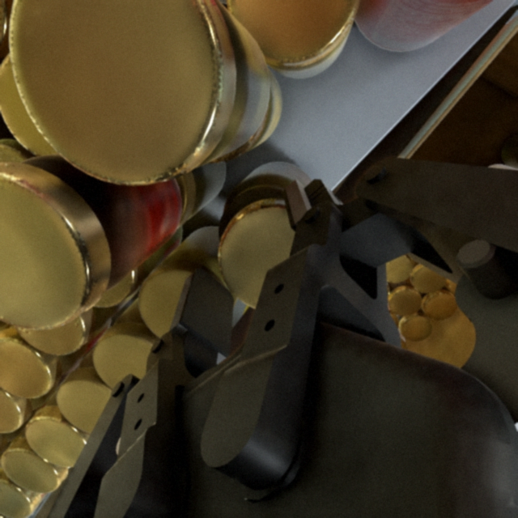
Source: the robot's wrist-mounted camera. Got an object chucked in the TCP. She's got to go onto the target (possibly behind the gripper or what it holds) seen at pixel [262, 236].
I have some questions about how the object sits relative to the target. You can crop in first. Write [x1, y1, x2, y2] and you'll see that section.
[200, 190, 410, 400]
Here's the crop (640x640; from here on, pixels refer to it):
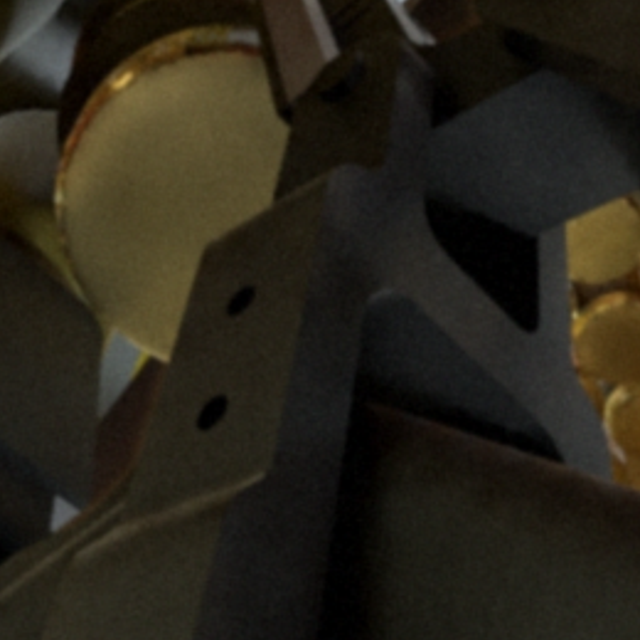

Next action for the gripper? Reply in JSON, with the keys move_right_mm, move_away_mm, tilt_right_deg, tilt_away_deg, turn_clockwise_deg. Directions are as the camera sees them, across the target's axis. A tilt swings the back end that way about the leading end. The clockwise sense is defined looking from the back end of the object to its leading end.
{"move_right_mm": -9.1, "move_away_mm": -1.8, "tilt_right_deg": 0, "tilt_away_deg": 3, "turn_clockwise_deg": 0}
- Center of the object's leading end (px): (233, 196)
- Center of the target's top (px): (190, 142)
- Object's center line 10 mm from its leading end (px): (226, 219)
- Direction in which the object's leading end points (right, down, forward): [0.15, -0.34, 0.93]
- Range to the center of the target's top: 16.8 cm
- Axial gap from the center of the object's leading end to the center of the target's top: 10 mm
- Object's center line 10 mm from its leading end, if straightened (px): (225, 223)
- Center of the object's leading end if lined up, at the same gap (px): (180, 163)
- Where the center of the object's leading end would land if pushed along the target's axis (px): (240, 173)
